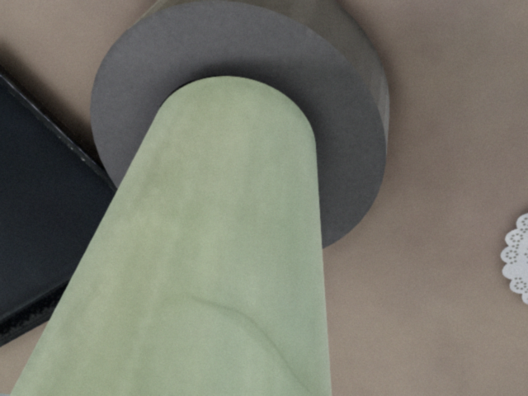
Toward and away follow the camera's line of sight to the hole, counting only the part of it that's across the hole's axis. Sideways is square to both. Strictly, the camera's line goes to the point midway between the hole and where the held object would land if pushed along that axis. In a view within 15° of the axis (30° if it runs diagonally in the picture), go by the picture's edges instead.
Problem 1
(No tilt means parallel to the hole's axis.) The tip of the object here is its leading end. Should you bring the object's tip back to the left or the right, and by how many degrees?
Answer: The right, 8.5°
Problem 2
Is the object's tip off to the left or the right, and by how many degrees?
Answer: The left, 8.5°
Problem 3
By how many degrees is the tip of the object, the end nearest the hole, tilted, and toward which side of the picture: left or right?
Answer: 8.5° to the left
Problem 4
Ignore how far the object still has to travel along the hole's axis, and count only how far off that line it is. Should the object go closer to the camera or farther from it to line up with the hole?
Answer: Farther
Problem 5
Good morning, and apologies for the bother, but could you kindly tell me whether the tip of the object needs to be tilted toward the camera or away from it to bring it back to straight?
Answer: Away
